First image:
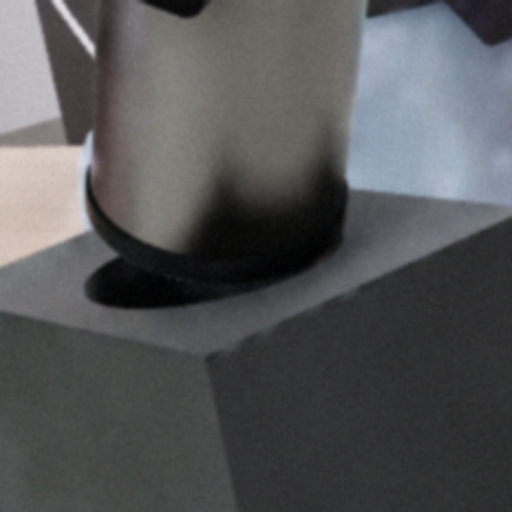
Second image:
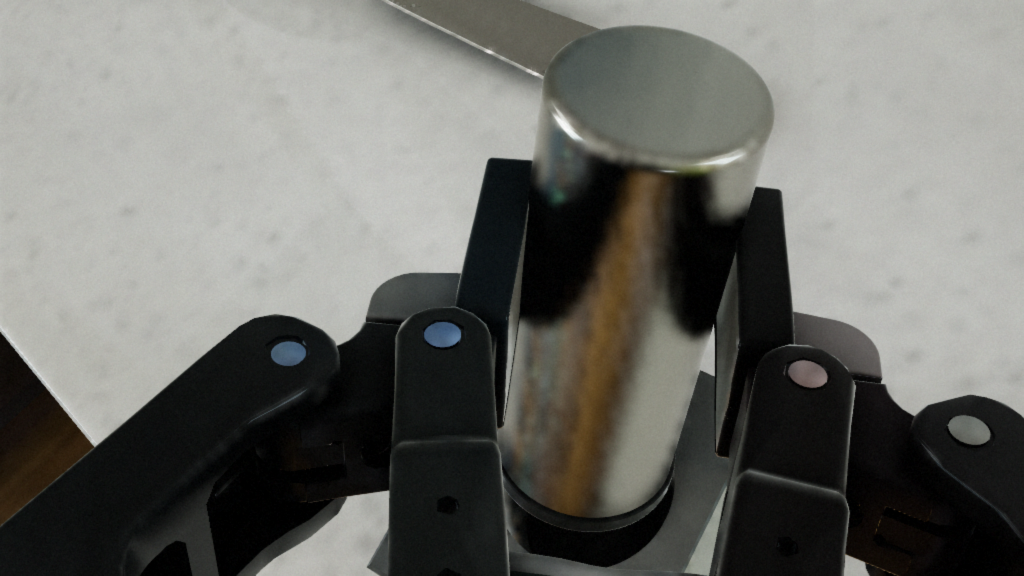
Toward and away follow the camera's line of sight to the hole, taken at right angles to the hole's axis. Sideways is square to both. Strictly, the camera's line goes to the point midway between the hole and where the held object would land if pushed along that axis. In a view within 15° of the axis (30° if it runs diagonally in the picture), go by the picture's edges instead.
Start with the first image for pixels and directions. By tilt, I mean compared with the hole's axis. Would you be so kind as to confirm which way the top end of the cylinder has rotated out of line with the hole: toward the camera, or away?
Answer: Toward
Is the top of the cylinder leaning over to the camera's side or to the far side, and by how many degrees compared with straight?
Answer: To the camera's side, 22 degrees.
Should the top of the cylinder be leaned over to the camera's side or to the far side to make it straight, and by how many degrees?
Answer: To the far side, 22 degrees.
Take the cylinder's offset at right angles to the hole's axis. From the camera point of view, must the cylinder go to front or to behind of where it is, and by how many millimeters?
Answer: To behind, 2 mm
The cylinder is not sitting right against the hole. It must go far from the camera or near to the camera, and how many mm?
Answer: Far from the camera, by 2 mm.
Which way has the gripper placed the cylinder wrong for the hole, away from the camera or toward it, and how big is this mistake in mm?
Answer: Toward the camera, 2 mm.
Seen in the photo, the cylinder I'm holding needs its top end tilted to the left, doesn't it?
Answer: Yes
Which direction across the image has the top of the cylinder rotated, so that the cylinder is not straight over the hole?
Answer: Right
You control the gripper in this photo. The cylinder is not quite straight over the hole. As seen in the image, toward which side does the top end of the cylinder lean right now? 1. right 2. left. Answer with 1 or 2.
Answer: 1
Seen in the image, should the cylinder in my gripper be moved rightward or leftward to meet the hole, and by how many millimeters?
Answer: Leftward, 2 mm
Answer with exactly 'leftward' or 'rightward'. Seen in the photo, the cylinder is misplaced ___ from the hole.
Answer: rightward
